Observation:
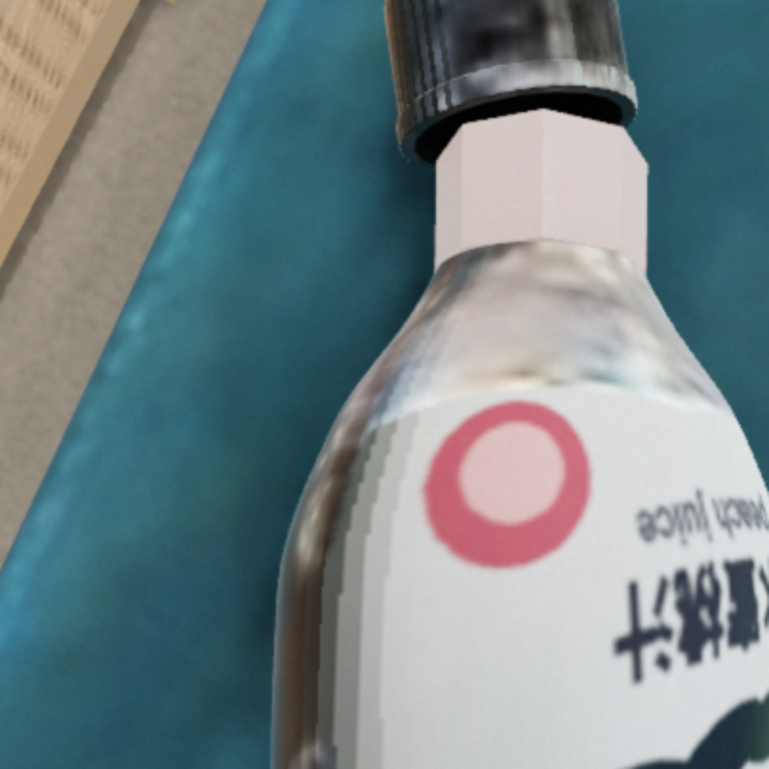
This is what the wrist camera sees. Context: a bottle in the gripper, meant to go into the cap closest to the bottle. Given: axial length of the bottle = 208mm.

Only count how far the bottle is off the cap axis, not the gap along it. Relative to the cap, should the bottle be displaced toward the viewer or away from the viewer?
Away from the viewer
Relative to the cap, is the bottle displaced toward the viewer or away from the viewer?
Toward the viewer
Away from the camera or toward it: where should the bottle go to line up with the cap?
Away from it
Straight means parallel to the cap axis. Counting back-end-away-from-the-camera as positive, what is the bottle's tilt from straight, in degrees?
-9 degrees
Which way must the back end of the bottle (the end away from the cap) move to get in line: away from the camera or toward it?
Away from the camera
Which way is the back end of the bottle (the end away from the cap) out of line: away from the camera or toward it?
Toward it
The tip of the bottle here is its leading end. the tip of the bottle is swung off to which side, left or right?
right
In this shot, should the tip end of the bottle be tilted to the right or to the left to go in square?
It should be tilted to the left.
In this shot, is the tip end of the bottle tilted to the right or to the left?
It's tilted to the right.
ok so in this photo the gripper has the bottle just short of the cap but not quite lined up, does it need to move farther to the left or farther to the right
farther to the left
